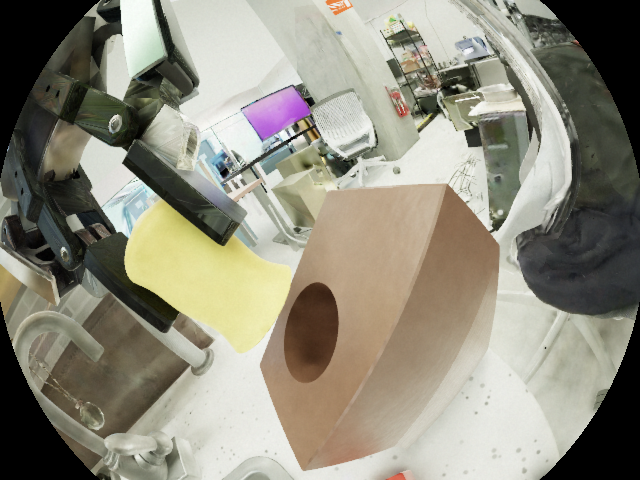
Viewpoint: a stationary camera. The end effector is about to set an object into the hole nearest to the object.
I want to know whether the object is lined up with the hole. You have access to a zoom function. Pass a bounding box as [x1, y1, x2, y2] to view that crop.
[70, 150, 400, 480]
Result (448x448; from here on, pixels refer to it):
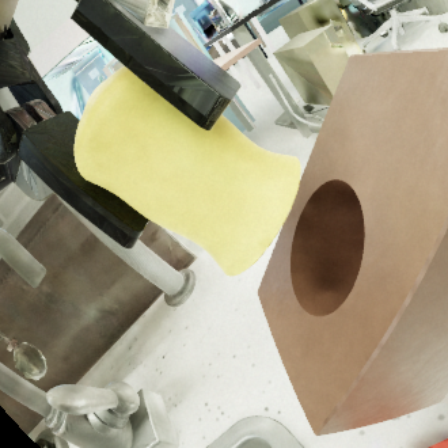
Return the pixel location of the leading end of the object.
[259, 214]
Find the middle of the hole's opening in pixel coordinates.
[320, 246]
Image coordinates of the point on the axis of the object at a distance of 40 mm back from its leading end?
[123, 119]
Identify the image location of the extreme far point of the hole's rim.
[292, 239]
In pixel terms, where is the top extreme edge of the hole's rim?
[333, 179]
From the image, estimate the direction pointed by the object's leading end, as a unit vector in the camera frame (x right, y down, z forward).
[0.73, 0.59, 0.35]
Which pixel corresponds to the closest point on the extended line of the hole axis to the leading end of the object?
[257, 234]
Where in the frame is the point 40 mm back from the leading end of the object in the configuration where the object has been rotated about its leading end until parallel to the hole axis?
[102, 163]
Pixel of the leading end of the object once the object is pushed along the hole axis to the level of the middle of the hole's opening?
[320, 228]
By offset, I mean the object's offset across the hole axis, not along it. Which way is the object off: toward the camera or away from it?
Away from the camera, 2.0 mm.
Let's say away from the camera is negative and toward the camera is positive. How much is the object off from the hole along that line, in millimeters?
-2.0 mm
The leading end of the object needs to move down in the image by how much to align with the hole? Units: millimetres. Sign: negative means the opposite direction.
4.8
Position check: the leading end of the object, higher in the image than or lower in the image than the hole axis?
Higher
